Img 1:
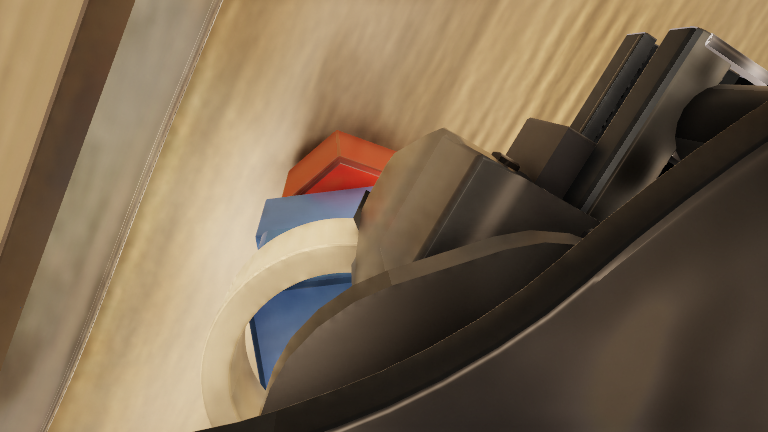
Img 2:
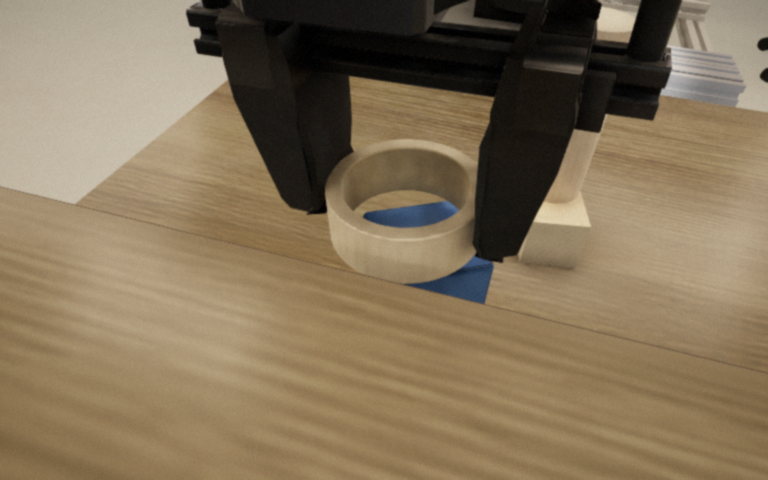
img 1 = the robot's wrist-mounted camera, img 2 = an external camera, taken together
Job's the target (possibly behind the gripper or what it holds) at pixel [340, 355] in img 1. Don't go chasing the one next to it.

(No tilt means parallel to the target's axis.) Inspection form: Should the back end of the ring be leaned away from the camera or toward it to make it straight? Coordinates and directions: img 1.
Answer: The back end should be leaned 4.2° away from the camera.
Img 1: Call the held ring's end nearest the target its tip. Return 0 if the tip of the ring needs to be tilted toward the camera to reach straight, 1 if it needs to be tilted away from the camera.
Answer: 0
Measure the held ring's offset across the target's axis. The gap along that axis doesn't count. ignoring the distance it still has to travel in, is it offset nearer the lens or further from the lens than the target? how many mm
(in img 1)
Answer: nearer the lens, 6 mm
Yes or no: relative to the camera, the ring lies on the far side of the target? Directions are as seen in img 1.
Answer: No
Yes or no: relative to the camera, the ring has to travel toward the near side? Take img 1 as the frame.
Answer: No
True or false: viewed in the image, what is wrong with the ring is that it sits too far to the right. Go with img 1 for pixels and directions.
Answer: True
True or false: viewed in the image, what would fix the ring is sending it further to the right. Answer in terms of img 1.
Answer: False
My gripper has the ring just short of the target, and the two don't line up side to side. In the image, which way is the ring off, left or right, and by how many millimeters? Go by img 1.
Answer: Right, 1 mm
